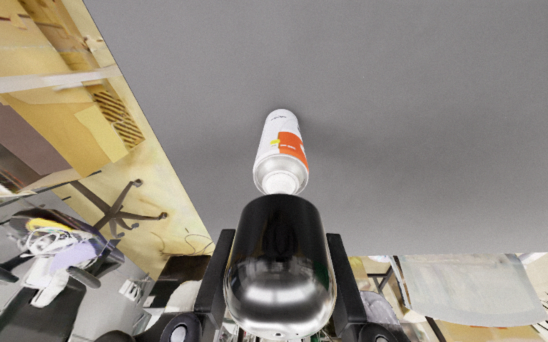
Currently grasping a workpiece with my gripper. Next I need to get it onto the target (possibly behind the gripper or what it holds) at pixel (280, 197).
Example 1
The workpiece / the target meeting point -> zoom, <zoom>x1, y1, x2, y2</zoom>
<zoom>210, 130, 400, 320</zoom>
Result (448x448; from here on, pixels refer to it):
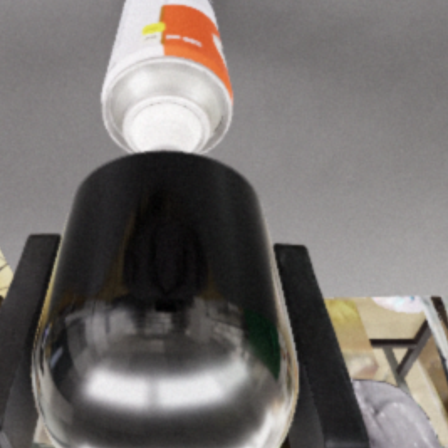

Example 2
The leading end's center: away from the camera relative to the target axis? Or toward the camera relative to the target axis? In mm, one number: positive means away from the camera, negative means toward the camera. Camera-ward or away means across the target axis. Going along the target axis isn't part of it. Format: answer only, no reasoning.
-2.9

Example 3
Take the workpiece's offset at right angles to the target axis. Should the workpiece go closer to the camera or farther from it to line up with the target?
Farther
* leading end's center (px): (166, 220)
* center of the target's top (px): (165, 159)
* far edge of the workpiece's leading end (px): (165, 274)
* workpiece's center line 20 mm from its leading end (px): (164, 291)
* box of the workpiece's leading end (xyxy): [70, 149, 264, 274]
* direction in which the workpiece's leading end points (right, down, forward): [0.05, -0.57, 0.82]
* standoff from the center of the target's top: 26.9 mm
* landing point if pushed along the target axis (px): (166, 153)
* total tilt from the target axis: 0 deg
